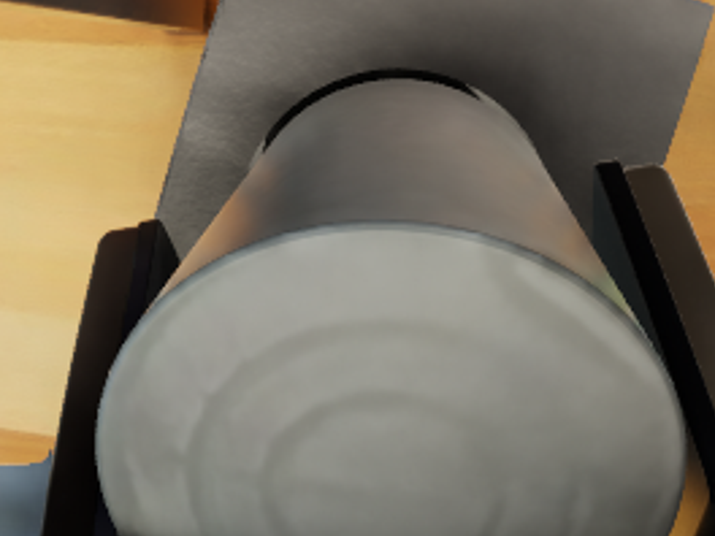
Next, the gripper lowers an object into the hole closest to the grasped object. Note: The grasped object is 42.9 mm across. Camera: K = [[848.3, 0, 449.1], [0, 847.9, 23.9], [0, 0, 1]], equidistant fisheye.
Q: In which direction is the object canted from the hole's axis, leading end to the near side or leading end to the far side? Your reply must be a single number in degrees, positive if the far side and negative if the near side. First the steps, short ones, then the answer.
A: If it were straight, the object would be seen about 16° from end-on
It's seen about 19° from end-on
Its back end leans 19 - 16 = 3° to the far side, so its leading end points to the near side
Final answer: -3
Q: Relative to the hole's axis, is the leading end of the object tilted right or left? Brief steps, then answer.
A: Leading end at [400, 232]
50 mm back along its center line: [392, 423]
If it were straight, that would be at [444, 390]
The difference has a component of 59.3 px left
At about 12.29 px/mm, that's 59.3 / 12.29 = 4.8 mm
Its back end leans asin(4.8 / 50) = 6° that way, so its leading end points right
Final answer: right
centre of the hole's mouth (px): [397, 227]
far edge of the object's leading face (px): [437, 366]
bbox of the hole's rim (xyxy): [238, 68, 552, 371]
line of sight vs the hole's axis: 15°
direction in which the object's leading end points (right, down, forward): [-0.04, -0.08, 1.00]
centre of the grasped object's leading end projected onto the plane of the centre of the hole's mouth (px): [398, 226]
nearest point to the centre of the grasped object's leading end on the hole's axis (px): [399, 233]
